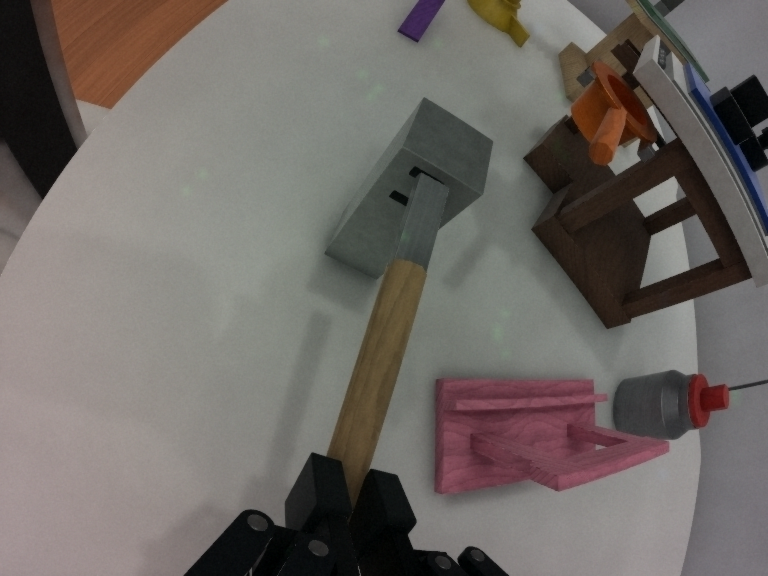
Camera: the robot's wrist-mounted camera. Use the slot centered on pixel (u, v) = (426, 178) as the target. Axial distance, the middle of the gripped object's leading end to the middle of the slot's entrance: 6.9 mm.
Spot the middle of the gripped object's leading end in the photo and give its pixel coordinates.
(432, 182)
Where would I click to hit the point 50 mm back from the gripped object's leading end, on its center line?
(383, 347)
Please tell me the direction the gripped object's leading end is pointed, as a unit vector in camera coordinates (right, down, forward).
[0.29, -0.91, 0.29]
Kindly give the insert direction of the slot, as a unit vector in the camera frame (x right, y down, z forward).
[0.30, -0.86, 0.42]
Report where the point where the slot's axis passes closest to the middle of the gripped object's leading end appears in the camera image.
(421, 194)
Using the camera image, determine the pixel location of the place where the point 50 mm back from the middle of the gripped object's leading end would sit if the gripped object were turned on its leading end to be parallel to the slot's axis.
(381, 340)
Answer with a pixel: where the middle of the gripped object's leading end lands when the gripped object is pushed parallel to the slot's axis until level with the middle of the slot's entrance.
(437, 166)
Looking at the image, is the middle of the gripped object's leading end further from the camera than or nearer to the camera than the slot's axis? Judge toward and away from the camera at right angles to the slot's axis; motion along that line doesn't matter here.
nearer
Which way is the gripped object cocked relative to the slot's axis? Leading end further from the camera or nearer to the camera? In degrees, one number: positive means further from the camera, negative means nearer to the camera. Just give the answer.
-8.1
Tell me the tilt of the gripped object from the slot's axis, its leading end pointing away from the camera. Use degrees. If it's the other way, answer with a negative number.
-8.1
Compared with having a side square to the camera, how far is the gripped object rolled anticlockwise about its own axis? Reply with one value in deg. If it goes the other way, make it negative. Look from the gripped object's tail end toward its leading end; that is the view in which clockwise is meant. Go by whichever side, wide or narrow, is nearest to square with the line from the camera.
-22.1
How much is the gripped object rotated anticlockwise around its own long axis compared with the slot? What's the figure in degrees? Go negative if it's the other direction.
-2.6
